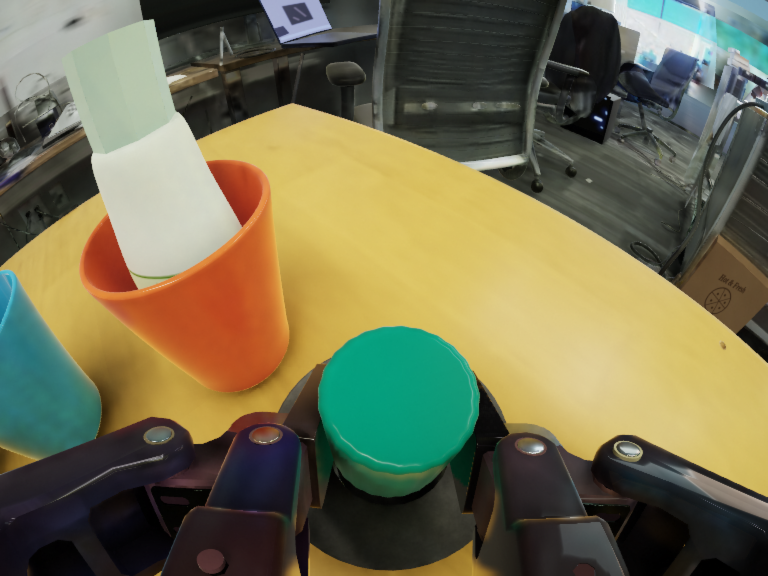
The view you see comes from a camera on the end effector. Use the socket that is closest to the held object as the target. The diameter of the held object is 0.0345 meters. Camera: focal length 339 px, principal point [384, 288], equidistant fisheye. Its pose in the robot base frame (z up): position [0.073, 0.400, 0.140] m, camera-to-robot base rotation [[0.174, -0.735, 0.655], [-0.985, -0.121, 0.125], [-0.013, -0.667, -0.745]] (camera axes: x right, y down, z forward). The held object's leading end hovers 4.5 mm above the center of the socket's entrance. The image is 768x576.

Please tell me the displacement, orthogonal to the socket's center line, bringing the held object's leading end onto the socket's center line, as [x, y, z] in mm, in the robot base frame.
[-0.4, -0.2, 0.0]
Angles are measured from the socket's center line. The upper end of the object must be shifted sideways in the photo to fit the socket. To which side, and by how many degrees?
Left, 3°
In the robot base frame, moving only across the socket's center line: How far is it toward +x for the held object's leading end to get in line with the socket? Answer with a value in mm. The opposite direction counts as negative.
-0.4
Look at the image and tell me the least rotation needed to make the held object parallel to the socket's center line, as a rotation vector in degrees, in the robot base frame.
[-3, 0, 0]
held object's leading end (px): [389, 441]
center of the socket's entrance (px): [390, 446]
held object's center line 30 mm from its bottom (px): [397, 405]
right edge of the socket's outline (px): [450, 445]
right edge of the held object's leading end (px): [446, 441]
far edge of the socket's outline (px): [390, 392]
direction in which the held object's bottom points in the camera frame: [-0.04, 0.66, 0.75]
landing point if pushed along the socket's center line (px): [389, 445]
